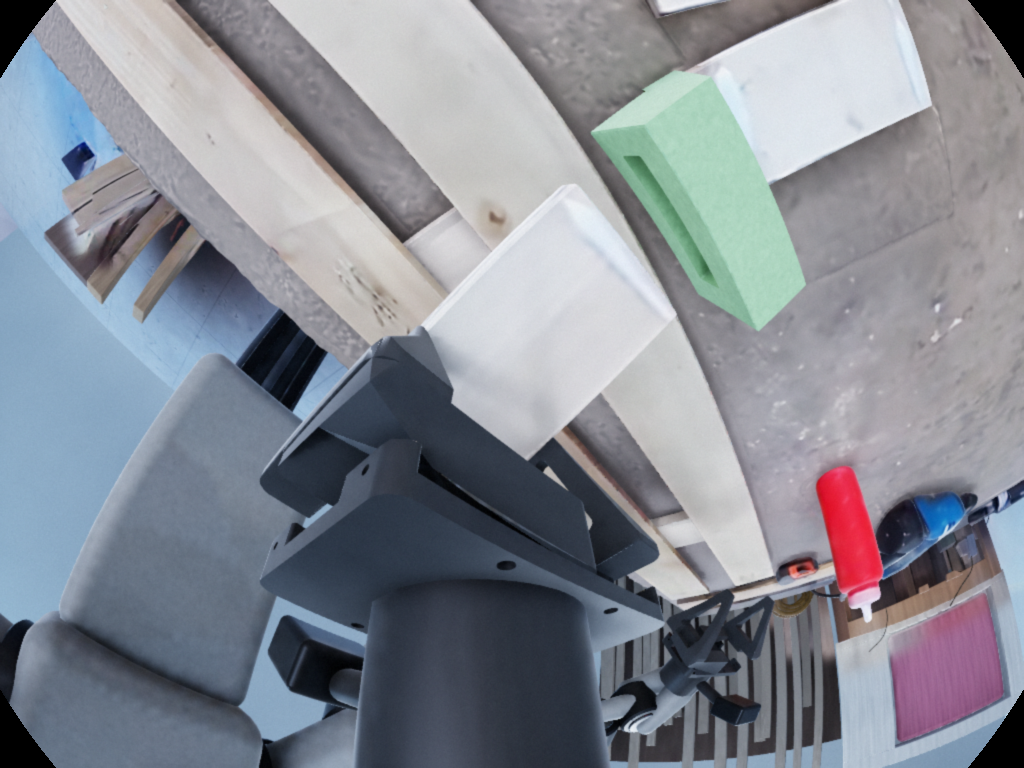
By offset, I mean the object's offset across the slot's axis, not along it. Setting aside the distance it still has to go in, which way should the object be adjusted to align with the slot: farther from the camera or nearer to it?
Farther
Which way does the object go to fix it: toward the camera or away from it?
Away from the camera, 17.1 mm.
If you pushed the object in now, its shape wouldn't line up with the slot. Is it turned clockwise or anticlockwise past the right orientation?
It's turned anticlockwise past it.
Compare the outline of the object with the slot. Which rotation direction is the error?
Counterclockwise
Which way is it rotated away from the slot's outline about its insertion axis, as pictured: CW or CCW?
CCW
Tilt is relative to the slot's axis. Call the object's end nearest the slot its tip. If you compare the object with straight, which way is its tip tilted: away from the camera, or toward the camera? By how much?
Away from the camera, 6 degrees
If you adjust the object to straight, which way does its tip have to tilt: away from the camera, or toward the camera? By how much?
Toward the camera, 6 degrees
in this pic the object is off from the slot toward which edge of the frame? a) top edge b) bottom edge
a
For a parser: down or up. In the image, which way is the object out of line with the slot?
up
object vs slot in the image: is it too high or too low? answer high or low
high
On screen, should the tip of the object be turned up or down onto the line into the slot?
down
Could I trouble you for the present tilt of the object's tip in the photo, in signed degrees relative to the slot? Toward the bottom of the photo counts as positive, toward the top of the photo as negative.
-4°
